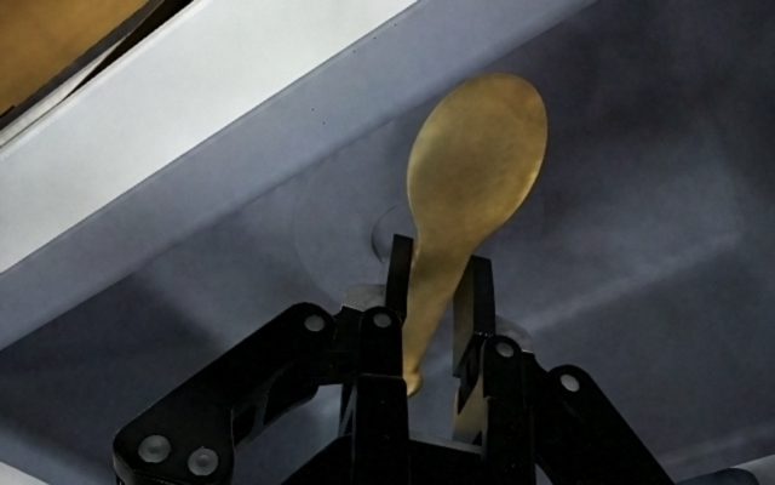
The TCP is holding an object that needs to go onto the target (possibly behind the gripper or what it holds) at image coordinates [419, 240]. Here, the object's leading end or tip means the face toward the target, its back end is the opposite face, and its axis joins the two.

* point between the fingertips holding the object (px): (432, 266)
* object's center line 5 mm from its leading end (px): (427, 281)
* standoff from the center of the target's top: 13 mm
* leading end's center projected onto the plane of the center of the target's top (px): (421, 249)
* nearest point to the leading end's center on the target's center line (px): (423, 262)

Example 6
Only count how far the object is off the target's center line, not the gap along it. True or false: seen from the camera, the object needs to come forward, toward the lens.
True

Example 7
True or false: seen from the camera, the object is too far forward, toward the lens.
False

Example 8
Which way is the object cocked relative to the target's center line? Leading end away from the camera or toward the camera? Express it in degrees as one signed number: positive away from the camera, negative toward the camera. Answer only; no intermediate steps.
-7.3

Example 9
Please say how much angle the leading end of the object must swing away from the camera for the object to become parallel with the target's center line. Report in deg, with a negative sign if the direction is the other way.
7.3

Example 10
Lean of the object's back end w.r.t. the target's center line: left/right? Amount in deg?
right, 5.8°

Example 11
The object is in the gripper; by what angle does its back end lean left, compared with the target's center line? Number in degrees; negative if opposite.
-5.8
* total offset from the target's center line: 4 mm
